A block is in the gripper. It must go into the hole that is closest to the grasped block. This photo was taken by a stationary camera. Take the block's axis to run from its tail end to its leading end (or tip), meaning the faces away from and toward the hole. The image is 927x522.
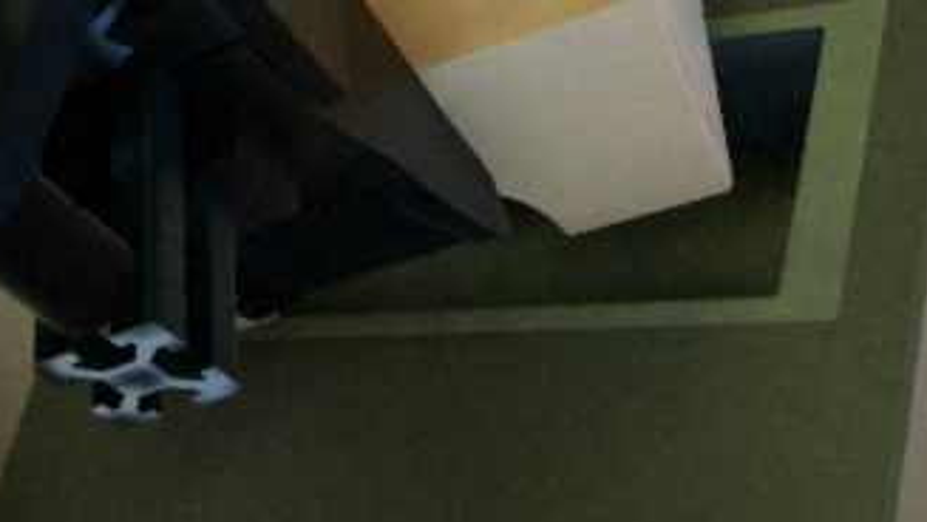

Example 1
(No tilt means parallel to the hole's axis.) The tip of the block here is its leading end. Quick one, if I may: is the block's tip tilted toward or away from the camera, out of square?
Away

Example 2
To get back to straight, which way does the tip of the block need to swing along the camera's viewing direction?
Toward the camera

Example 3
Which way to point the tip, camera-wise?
Toward the camera.

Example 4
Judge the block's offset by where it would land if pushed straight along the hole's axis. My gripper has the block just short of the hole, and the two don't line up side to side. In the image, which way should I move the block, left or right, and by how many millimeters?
Right, 5.0 mm

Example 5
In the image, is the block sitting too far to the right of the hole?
No

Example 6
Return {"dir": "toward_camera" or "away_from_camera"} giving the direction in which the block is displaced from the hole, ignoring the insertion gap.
{"dir": "away_from_camera"}

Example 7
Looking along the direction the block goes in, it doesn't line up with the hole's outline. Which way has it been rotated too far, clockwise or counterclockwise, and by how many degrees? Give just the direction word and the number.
counterclockwise 16

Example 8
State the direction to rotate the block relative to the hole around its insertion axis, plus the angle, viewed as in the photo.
clockwise, 16°

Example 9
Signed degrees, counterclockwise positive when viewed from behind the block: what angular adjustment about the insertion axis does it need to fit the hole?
-16
